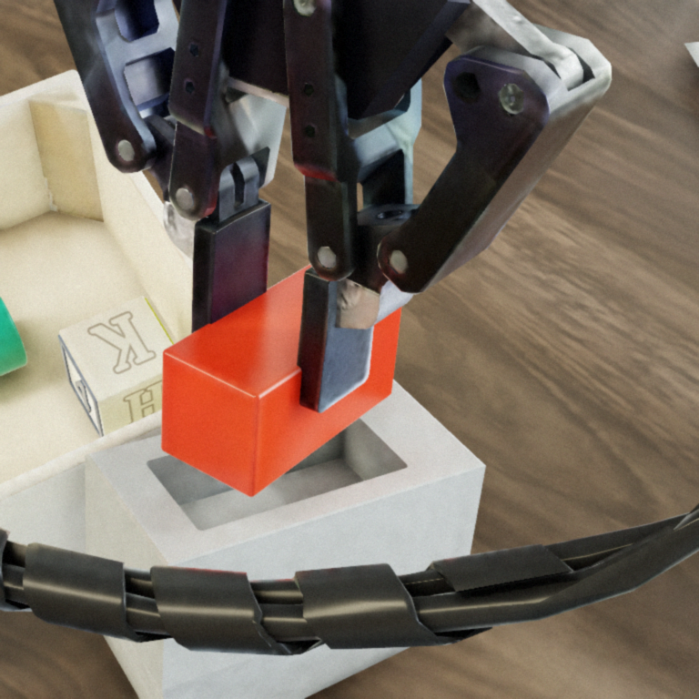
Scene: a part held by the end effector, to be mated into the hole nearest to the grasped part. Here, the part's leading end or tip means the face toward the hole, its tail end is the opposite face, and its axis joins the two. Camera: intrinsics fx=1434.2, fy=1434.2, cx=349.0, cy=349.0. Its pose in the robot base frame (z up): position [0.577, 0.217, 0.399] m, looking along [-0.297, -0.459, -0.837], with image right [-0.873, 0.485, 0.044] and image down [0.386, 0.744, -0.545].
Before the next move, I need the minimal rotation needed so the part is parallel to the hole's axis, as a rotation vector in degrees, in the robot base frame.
[0, 0, 0]
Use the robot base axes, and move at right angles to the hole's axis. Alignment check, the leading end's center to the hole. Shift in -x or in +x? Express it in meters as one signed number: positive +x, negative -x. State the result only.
0.0013
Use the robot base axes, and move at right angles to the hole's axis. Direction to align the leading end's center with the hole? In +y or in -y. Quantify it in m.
+y, 0.0029 m
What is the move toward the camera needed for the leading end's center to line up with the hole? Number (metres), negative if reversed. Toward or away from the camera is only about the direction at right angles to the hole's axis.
0.0035
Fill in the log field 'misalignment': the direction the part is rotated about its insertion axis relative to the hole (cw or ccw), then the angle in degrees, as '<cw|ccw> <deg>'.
ccw 23
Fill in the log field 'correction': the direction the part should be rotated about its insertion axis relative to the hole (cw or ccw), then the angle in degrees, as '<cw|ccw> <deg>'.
cw 23
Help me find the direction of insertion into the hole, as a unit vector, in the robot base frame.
[0.25, 0.34, -0.91]
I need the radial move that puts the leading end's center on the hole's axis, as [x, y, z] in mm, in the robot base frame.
[1.3, 2.9, 1.4]
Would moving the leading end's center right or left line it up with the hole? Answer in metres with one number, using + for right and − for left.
0.0003
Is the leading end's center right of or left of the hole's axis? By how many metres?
left, 0.0003 m
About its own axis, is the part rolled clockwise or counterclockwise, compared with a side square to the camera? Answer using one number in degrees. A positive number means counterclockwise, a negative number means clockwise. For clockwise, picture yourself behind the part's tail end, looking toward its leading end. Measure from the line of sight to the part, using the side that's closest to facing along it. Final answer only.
-35
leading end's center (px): (280, 422)
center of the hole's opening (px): (278, 464)
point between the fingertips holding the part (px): (280, 367)
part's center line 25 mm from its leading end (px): (287, 340)
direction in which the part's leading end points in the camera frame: [-0.09, 0.84, 0.54]
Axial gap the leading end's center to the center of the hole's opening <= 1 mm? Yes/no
no
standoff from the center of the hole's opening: 0.0108 m
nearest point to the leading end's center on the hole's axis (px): (281, 430)
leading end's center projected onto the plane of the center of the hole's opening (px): (277, 456)
